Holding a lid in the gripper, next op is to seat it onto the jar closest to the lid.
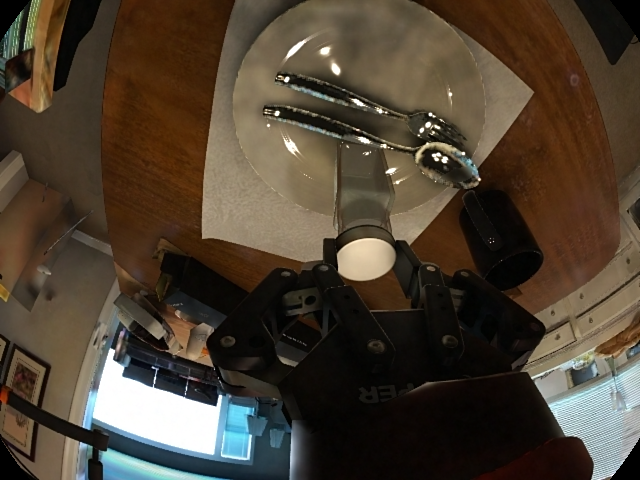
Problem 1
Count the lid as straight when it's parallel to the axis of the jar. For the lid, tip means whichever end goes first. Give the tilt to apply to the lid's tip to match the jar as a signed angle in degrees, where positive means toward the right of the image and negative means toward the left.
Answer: +5°
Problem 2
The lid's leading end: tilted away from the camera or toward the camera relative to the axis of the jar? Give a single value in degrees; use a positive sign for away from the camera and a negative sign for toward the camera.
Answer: +5
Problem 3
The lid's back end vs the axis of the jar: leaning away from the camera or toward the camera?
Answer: toward
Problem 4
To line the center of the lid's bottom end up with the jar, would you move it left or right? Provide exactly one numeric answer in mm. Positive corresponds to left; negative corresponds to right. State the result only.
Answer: -1.9
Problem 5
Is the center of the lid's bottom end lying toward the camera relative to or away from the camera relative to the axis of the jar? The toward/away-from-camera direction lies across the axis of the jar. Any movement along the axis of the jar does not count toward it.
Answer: away
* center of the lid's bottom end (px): [363, 249]
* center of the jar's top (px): [365, 235]
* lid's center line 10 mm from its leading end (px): [365, 260]
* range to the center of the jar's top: 17.8 cm
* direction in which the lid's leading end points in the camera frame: [-0.01, -0.68, 0.73]
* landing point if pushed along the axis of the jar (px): [362, 239]
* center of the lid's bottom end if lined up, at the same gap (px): [366, 245]
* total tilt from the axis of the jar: 7°
